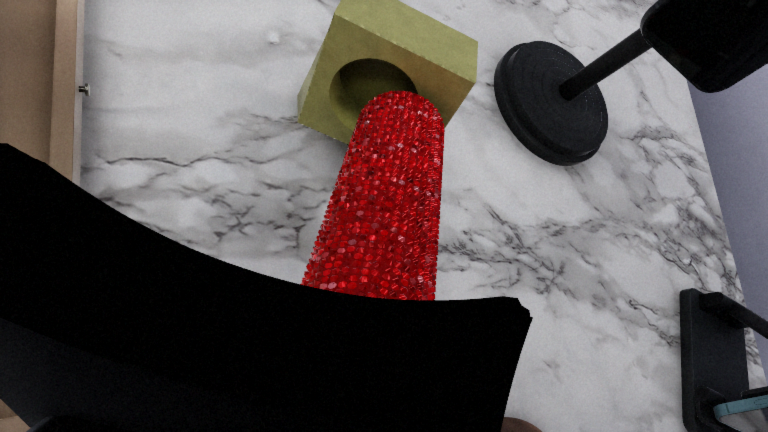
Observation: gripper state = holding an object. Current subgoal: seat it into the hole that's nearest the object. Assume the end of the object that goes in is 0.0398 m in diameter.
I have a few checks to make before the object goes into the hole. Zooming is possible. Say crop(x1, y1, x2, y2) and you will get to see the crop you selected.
crop(180, 0, 580, 400)
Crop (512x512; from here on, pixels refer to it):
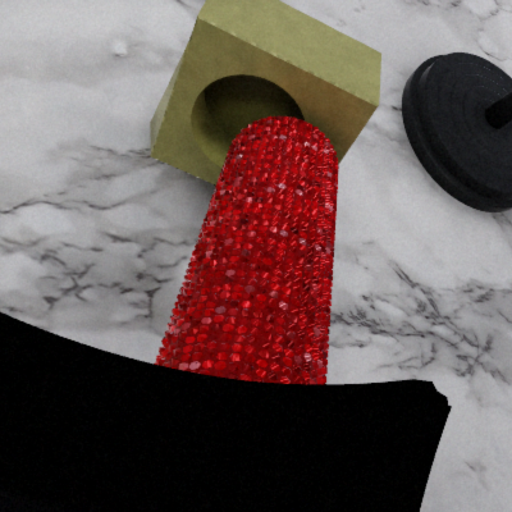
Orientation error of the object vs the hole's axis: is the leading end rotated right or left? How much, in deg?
0.7 degrees left
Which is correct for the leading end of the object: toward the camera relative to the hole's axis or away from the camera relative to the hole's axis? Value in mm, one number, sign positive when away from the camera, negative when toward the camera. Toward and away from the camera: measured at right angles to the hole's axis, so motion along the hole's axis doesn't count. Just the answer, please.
6.8
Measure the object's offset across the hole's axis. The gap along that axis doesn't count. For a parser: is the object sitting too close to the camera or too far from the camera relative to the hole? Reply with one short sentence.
It is too far from the camera.
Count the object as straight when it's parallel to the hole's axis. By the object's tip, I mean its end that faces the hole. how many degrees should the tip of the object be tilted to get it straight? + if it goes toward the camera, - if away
+4.8°
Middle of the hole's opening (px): (247, 129)
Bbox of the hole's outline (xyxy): [191, 74, 306, 176]
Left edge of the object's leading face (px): (231, 148)
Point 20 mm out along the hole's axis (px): (237, 163)
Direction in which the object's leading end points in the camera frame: [0.13, -0.67, 0.73]
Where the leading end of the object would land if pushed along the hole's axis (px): (284, 156)
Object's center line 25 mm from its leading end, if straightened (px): (272, 208)
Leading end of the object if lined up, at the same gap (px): (246, 135)
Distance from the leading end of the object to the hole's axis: 16.6 mm
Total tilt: 4.8 degrees
